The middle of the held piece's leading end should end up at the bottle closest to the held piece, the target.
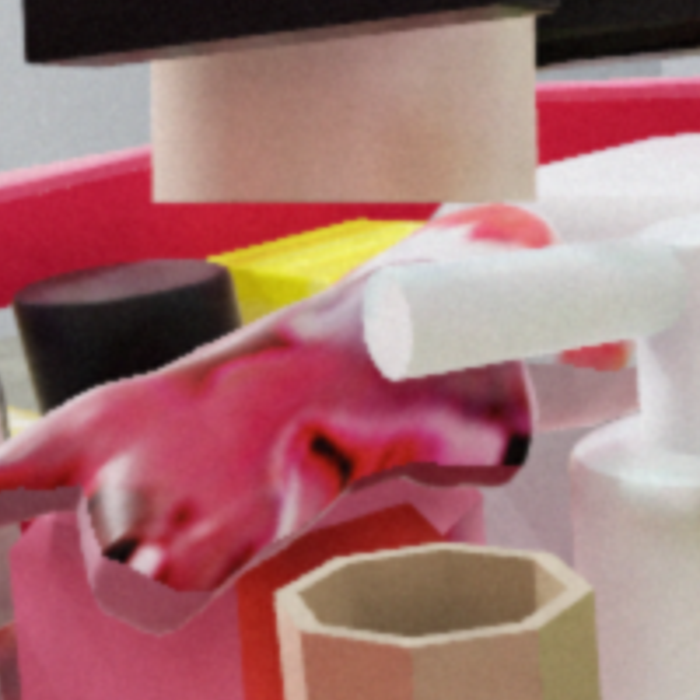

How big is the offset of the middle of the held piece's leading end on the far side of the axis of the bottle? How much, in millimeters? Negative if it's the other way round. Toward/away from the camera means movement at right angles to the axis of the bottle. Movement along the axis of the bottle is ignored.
2.0
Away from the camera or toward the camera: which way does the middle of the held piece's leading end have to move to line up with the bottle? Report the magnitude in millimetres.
Toward, 2.0 mm
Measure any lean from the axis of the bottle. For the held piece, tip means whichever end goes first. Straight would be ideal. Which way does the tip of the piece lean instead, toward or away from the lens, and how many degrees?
Toward the lens, 8.6°
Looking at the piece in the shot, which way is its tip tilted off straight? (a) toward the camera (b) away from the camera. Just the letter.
a
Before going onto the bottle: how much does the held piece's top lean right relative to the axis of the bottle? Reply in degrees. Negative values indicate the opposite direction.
6.6
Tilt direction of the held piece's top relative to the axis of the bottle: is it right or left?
Right
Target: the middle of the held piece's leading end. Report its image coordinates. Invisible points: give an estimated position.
(341, 202)
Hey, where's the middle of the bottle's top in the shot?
(426, 590)
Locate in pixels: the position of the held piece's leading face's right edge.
(537, 202)
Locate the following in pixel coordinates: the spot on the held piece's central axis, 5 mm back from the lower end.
(343, 122)
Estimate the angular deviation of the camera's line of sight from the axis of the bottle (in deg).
70.7°
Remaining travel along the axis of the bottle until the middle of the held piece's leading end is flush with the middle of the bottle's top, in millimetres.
25.6 mm
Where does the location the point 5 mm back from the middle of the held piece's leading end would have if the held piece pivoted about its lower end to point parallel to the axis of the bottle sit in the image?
(333, 123)
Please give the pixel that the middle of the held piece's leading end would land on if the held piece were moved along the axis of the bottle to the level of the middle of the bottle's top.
(375, 583)
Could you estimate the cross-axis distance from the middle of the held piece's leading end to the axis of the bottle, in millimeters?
3.8 mm
